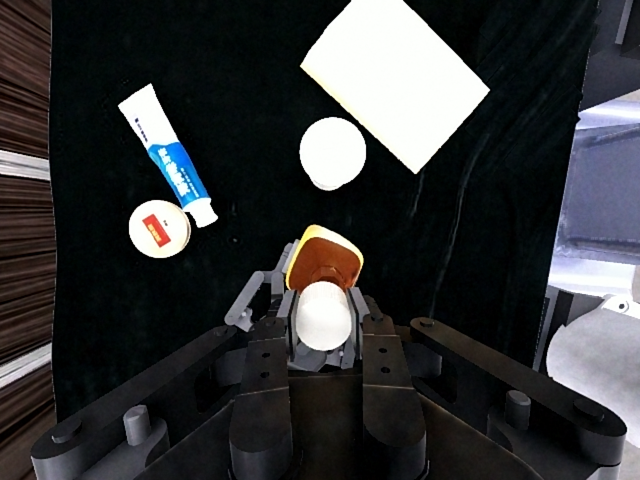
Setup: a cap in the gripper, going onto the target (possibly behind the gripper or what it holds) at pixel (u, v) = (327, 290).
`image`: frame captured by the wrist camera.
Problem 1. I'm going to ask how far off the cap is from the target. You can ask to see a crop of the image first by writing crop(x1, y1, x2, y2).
crop(270, 250, 370, 350)
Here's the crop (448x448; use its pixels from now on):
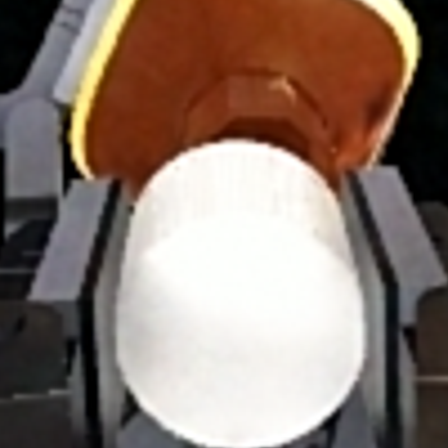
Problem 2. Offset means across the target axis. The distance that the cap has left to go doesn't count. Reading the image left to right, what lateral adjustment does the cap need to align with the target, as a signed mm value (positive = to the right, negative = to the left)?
+4.2 mm
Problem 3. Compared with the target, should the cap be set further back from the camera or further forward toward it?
Further forward
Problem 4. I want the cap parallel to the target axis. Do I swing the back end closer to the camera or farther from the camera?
Closer
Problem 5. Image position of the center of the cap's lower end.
x=236, y=245
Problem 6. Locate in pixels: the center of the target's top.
x=259, y=182
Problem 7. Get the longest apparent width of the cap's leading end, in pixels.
218 px
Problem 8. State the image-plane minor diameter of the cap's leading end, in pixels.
205 px
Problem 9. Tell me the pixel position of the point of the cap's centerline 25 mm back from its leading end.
x=241, y=336
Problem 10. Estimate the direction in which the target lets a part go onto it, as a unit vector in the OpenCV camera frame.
[-0.02, -0.10, 0.99]
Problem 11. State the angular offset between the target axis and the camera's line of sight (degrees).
17 deg
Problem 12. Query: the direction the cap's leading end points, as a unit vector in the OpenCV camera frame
[-0.01, -0.17, 0.99]
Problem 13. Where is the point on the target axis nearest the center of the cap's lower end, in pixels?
x=264, y=214
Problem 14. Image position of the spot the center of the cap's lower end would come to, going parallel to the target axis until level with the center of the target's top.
x=233, y=210
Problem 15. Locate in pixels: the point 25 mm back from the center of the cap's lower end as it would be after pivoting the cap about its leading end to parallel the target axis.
x=243, y=321
